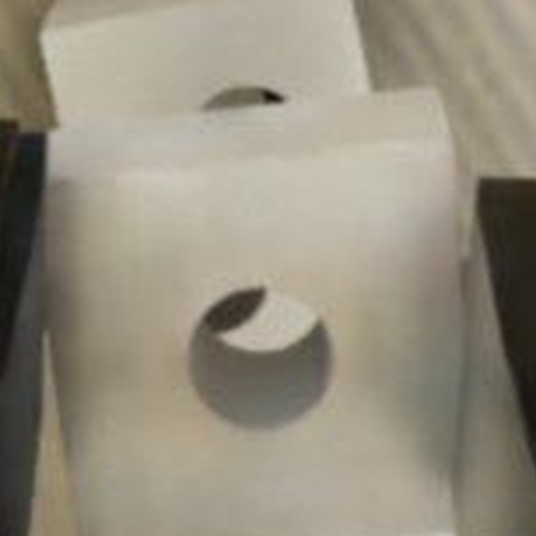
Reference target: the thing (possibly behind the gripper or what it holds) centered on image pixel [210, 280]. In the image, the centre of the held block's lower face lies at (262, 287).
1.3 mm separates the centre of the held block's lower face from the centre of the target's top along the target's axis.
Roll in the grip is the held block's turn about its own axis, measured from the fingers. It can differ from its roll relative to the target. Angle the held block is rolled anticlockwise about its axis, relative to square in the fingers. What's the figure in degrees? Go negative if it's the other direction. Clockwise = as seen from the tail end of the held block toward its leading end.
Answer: 9
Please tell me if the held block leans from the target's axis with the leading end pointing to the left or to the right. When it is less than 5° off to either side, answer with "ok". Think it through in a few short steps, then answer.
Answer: Leading end at (262, 287)
10 mm back along its center line: (262, 334)
If it were straight, that would be at (262, 335)
The difference has a component of 0.4 px to the right
At about 13.63 px/mm, that's 0.4 / 13.63 = 0.0 mm
Its tail end leans asin(0.0 / 10) = 0° that way
Answer: ok
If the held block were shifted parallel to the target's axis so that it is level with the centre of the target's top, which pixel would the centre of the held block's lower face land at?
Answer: (262, 281)
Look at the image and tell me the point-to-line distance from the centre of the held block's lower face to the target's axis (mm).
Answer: 4.1 mm
